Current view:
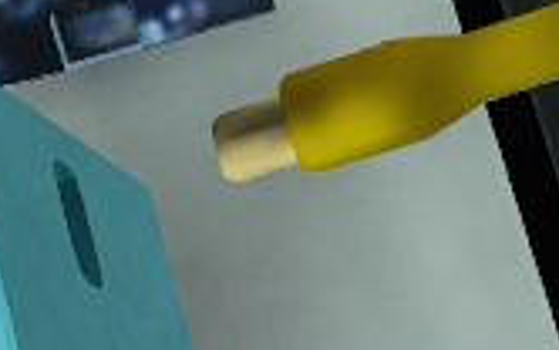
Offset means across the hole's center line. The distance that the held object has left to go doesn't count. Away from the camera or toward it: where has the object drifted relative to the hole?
Away from it
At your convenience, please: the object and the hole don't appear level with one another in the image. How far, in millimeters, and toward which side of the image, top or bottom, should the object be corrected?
Toward the bottom, 1.9 mm
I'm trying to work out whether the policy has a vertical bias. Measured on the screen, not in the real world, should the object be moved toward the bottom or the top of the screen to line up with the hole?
Bottom
